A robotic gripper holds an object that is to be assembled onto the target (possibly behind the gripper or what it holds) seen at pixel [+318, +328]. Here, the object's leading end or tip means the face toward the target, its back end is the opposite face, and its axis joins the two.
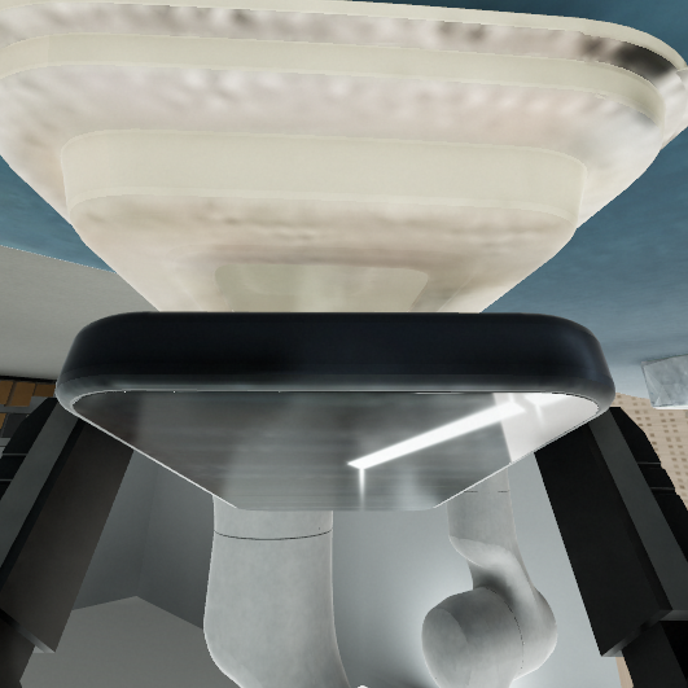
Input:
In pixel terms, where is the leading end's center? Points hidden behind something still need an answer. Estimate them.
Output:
(335, 440)
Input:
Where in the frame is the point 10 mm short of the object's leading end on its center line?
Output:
(335, 479)
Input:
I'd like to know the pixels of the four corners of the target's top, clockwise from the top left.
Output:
(43, 213), (585, 234), (409, 366), (220, 363)
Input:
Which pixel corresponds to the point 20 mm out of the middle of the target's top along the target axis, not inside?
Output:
(315, 396)
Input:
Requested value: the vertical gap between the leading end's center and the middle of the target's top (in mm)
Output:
31.4 mm
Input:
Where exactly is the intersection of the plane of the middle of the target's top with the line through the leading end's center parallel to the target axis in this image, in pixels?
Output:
(337, 331)
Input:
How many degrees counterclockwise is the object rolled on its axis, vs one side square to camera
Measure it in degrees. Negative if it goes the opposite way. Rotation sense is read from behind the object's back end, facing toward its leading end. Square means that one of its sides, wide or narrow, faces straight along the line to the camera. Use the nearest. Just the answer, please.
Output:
0
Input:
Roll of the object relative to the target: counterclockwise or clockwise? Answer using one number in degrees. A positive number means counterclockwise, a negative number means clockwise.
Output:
3
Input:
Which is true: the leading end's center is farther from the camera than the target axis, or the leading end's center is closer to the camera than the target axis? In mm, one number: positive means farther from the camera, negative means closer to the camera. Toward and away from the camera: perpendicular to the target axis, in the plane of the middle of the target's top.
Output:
4.2
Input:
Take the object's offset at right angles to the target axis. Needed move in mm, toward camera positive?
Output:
4.2 mm
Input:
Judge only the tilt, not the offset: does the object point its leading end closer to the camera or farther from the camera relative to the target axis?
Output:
farther
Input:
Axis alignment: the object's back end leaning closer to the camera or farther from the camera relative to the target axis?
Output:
closer
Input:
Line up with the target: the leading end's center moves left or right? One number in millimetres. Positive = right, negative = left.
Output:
-6.2
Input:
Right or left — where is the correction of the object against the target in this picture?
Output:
Left
